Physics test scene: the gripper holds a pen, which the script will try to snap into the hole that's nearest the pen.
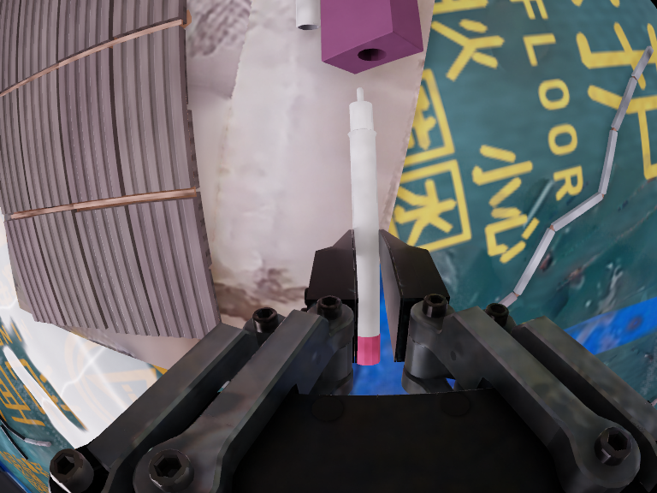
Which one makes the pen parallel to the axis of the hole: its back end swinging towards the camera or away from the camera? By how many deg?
away, 4 degrees

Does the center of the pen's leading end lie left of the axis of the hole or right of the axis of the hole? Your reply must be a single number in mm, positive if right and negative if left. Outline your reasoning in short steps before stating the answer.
Leading end at [359, 87], hole at [372, 55]
Gap along the axis ≈ 15.3 mm
Pushed straight in, it lands at [358, 56]
Its miss has a component of 13.8 px left
Scale that way ≈ 2.32 px/mm
Offset = 13.8 / 2.32 = 5.9 mm
Answer: -5.9

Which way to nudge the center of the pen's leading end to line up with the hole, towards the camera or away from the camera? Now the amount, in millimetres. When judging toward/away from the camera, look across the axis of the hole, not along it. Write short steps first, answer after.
Leading end at [359, 87], hole at [372, 55]
Gap along the axis ≈ 15.3 mm
Pushed straight in, it lands at [358, 56]
Its miss has a component of 0.9 px away from the camera
Scale that way ≈ 0.99 px/mm
Offset = 0.9 / 0.99 = 0.9 mm
Answer: towards, 0.9 mm

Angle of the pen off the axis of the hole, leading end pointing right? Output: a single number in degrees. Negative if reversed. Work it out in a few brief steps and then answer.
Leading end at [359, 87]
50 mm back along its center line: [365, 203]
If it were straight, that would be at [363, 204]
The difference has a component of 2.2 px right
At about 2.49 px/mm, that's 2.2 / 2.49 = 0.9 mm
Its back end leans asin(0.9 / 50) = 1° that way, so its leading end points left
Answer: -1

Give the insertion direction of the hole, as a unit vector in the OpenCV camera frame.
[-0.02, -1.00, -0.09]

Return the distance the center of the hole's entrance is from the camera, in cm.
15.5 cm

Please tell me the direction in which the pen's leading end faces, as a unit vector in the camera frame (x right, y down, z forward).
[-0.03, -1.00, -0.01]
